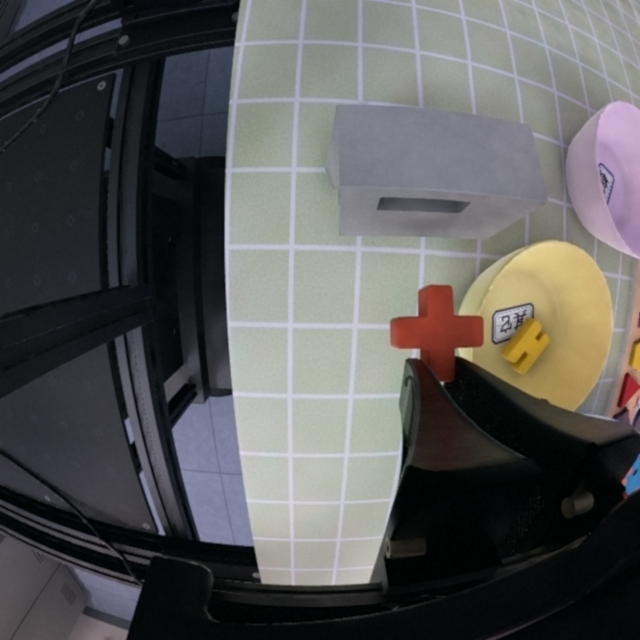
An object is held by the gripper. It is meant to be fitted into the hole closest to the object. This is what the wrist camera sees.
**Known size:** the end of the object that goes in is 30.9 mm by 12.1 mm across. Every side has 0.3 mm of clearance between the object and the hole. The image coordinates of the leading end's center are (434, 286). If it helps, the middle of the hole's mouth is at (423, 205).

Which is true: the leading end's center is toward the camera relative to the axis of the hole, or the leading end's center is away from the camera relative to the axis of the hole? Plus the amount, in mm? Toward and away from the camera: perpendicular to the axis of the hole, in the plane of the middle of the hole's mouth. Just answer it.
Away, 9.5 mm
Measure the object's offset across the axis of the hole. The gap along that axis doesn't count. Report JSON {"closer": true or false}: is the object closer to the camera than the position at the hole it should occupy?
{"closer": false}
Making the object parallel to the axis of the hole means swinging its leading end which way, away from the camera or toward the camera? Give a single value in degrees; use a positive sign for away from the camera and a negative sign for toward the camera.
-1
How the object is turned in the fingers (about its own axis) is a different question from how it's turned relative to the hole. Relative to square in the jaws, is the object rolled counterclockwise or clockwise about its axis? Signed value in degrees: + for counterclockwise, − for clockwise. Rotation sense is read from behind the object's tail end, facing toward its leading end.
2
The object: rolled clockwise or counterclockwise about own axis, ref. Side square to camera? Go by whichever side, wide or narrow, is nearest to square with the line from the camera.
Clockwise
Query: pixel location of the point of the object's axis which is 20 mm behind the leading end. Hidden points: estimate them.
(436, 343)
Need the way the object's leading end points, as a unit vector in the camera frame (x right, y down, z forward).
[-0.02, -1.00, 0.04]
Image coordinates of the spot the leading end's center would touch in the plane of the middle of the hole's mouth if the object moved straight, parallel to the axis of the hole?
(430, 213)
